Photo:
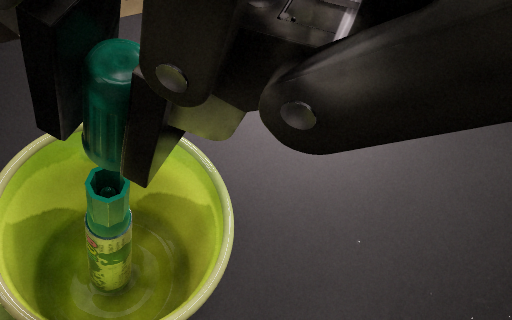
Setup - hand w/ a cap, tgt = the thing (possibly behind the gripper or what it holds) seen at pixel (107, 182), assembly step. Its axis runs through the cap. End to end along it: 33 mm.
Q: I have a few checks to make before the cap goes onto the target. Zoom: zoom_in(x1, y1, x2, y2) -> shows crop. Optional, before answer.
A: zoom_in(10, 60, 240, 290)
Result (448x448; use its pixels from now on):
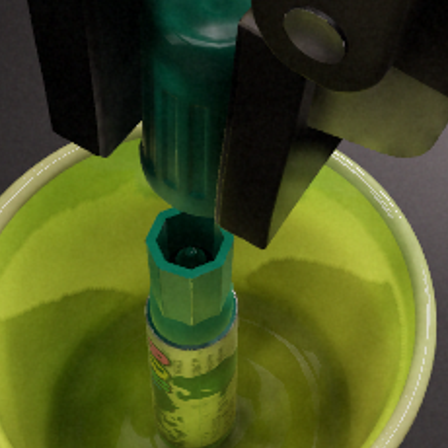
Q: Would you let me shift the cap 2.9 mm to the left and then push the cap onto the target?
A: Yes. It's already straight, so go ahead.
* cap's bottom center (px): [211, 159]
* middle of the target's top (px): [190, 239]
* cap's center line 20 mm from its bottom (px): [213, 75]
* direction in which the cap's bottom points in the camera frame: [-0.27, 0.44, 0.86]
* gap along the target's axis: 25.3 mm
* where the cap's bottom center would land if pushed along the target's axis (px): [210, 237]
